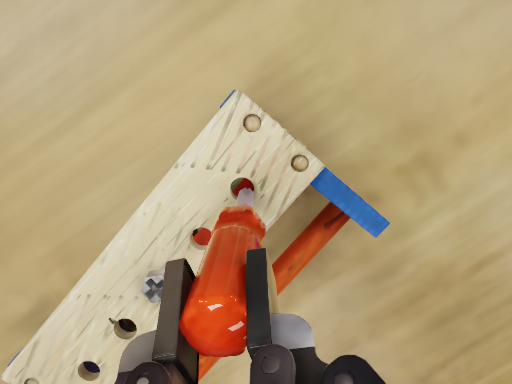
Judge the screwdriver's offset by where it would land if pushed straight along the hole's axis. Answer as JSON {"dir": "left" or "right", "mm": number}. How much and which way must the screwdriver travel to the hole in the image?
{"dir": "left", "mm": 3.1}
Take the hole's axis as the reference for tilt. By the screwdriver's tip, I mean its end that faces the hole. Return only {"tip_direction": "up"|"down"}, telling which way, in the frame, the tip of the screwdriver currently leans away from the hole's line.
{"tip_direction": "up"}
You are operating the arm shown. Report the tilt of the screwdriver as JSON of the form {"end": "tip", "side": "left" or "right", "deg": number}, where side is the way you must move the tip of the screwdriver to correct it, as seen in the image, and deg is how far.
{"end": "tip", "side": "left", "deg": 2}
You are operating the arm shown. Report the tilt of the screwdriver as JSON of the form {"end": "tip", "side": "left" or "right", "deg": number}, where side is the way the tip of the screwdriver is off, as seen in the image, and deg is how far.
{"end": "tip", "side": "right", "deg": 2}
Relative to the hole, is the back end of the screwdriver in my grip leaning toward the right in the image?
No
